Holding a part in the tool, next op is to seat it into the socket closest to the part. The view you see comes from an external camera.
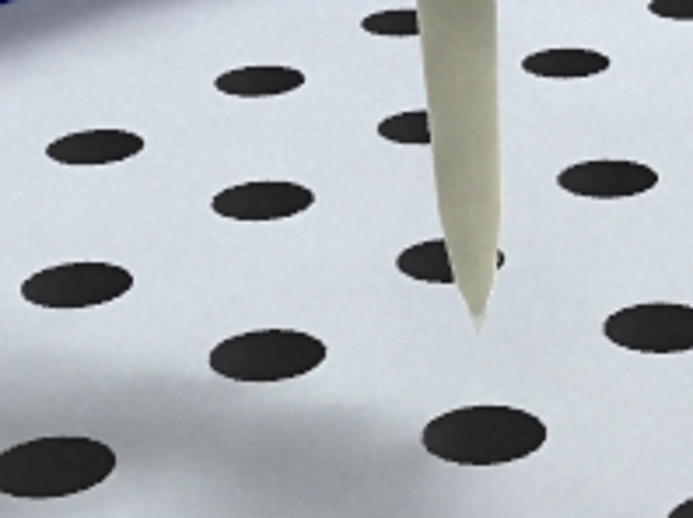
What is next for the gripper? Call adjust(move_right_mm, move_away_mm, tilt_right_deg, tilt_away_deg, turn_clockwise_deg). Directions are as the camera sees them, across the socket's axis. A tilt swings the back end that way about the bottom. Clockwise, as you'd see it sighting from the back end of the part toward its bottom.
adjust(0.1, 0.2, 1, 1, 0)
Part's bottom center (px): (479, 336)
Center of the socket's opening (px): (484, 434)
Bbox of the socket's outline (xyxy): [422, 405, 546, 465]
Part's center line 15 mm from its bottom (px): (467, 161)
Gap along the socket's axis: 9.0 mm
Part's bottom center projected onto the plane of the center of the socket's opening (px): (483, 436)
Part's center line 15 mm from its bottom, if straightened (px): (472, 160)
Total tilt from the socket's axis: 2°
